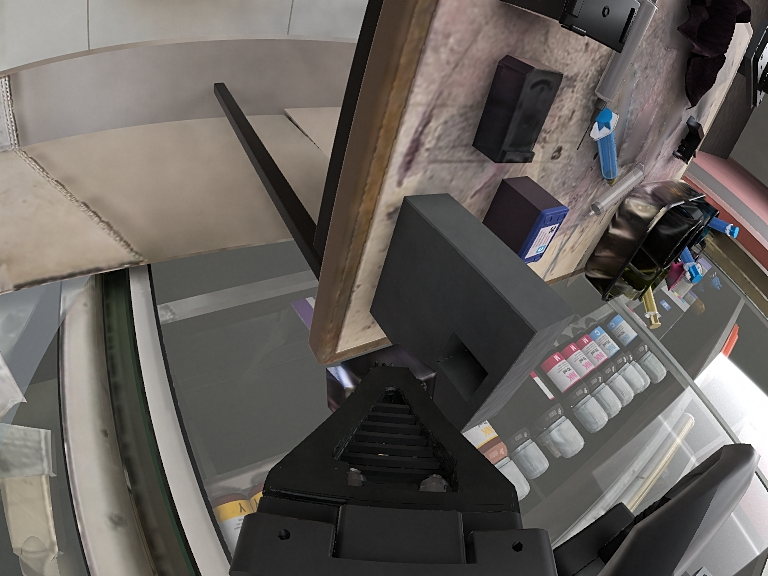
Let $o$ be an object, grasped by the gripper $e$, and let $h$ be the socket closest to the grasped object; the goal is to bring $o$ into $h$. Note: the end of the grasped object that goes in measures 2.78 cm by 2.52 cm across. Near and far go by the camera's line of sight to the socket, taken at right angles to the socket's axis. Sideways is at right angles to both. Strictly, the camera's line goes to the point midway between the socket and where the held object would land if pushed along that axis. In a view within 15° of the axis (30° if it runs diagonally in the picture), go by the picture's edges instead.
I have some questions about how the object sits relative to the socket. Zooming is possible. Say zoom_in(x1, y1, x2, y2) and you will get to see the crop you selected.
zoom_in(350, 250, 530, 430)
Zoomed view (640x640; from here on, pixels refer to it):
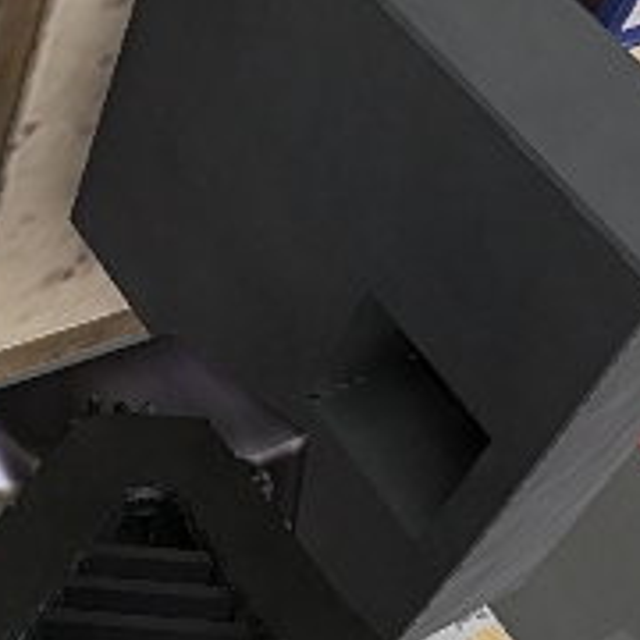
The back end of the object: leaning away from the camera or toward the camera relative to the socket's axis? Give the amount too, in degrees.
toward, 1°
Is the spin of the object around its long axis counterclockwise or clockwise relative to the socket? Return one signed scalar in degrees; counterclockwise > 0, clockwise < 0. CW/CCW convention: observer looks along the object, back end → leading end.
21
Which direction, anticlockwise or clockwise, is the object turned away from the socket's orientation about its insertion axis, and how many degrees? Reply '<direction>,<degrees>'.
anticlockwise,21
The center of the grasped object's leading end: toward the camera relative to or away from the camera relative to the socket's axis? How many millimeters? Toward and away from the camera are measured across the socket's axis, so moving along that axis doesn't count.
toward, 3.3 mm
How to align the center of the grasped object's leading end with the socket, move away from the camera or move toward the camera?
away
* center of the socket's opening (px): (393, 418)
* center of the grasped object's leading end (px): (229, 458)
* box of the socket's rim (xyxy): [307, 287, 492, 543]
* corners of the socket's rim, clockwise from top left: (367, 287), (492, 439), (416, 543), (307, 399)
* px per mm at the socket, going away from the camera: 4.4
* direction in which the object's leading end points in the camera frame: [0.82, -0.19, 0.54]
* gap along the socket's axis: 29.7 mm
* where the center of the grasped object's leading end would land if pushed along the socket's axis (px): (397, 390)
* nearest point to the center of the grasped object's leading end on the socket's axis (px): (227, 487)
